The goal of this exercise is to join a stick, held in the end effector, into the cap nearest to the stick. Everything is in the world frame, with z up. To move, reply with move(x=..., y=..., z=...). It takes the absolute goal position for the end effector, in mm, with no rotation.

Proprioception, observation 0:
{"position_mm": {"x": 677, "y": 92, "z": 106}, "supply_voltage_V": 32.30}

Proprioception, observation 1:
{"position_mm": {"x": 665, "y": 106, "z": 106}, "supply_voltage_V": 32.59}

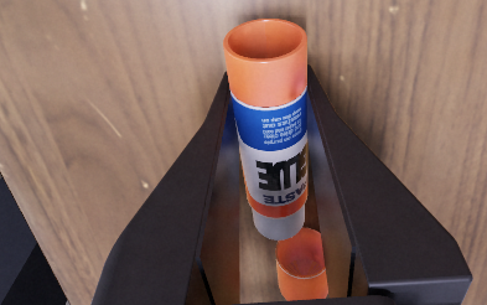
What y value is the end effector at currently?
106
